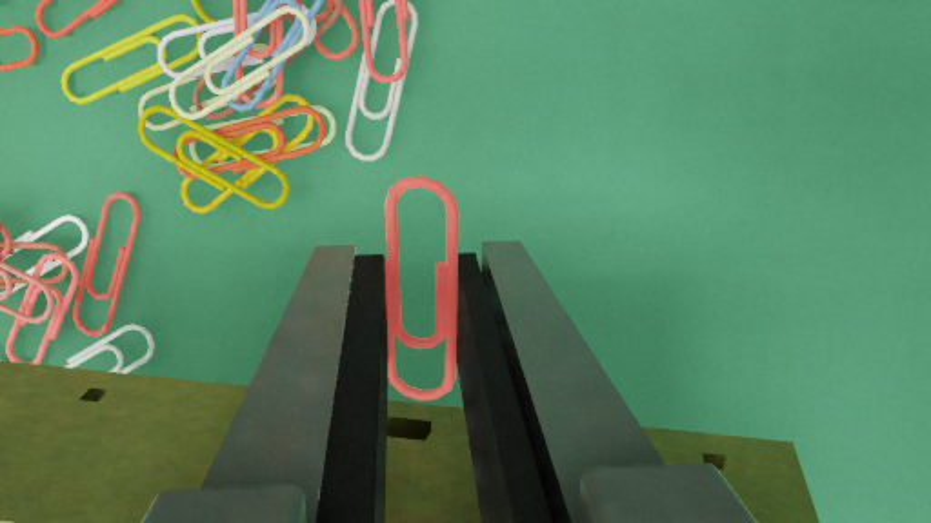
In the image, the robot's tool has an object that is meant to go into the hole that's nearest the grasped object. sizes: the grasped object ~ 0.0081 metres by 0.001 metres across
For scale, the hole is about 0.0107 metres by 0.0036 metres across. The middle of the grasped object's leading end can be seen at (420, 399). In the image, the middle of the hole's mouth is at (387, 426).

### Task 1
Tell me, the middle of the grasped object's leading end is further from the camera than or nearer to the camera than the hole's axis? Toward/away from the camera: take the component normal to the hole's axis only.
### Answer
Nearer
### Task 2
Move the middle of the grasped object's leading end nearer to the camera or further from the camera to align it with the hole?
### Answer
Further
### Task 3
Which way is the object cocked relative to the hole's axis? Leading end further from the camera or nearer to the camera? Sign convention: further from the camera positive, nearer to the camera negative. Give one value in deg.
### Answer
5
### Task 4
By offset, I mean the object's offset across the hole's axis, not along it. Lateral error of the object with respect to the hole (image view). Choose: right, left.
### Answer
Right
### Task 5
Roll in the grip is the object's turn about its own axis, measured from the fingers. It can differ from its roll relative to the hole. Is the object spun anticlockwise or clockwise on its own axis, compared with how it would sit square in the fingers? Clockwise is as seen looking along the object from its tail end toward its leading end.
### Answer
Clockwise
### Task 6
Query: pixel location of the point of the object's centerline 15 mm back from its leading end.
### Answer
(418, 288)
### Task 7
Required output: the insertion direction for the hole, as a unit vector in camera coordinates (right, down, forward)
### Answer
[-0.01, 0.90, 0.44]
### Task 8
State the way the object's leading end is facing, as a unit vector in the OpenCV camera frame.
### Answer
[-0.02, 0.85, 0.52]
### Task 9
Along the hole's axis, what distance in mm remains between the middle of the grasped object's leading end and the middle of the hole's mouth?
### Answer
5.9 mm
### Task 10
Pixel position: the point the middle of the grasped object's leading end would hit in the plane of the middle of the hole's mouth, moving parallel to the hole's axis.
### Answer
(421, 441)
